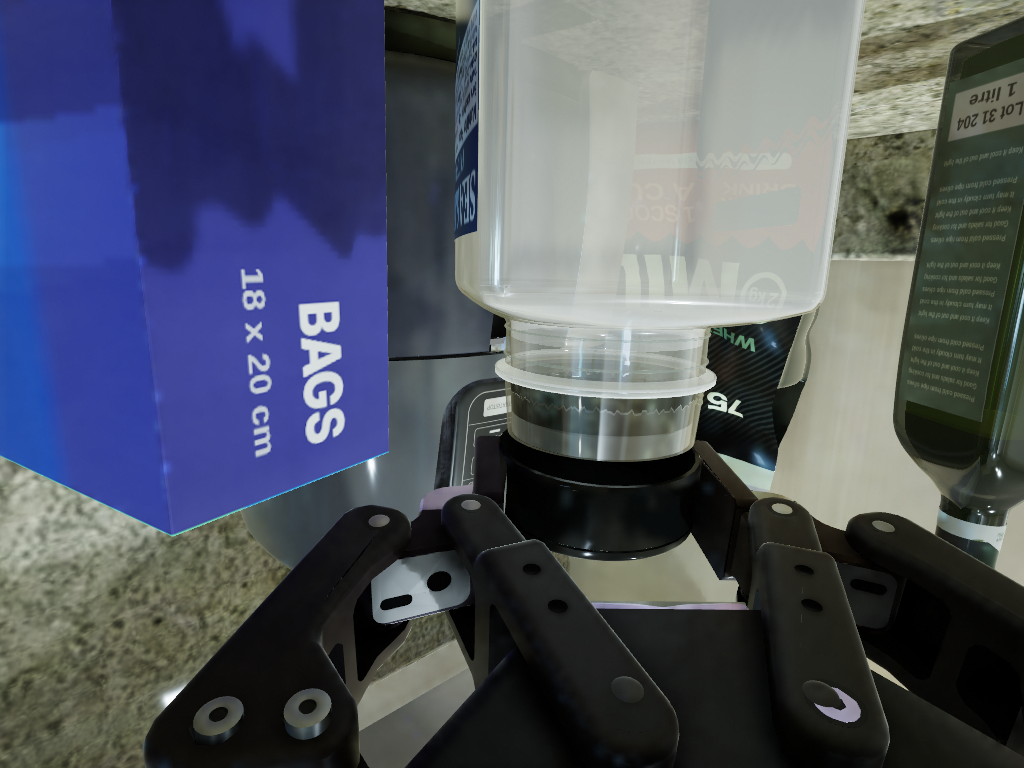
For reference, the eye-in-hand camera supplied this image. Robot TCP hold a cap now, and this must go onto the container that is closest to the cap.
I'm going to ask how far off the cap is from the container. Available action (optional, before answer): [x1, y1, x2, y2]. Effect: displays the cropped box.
[380, 270, 770, 660]
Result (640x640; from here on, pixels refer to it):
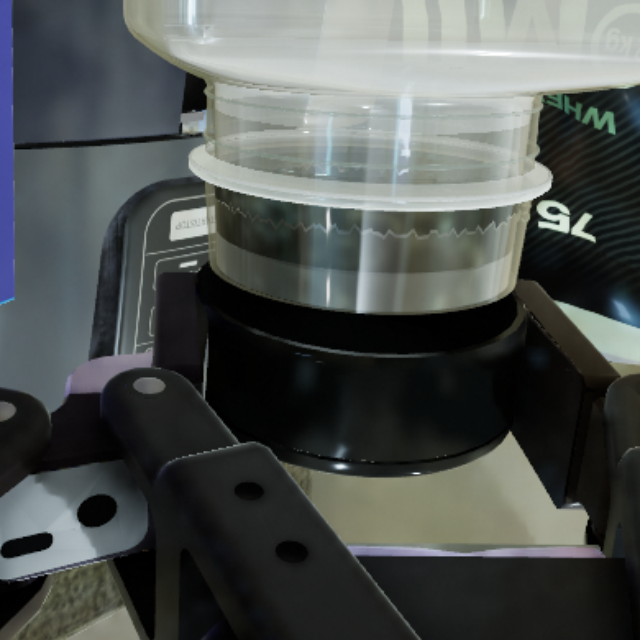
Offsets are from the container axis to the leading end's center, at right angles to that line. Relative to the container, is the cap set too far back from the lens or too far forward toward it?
Too far back from the lens, 3.9 mm.
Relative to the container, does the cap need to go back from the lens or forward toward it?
Forward toward the lens, 3.9 mm.
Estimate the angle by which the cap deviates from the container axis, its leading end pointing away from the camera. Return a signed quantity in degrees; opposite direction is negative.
-3
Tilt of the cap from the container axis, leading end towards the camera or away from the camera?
Towards
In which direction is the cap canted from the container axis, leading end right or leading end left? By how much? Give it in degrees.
Right, 1°
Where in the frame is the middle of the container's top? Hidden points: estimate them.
[359, 264]
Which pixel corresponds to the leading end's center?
[356, 287]
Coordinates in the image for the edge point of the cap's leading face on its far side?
[359, 237]
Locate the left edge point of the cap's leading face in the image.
[195, 271]
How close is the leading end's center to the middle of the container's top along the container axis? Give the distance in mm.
5.1 mm
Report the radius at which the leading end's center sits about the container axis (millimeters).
4.0 mm
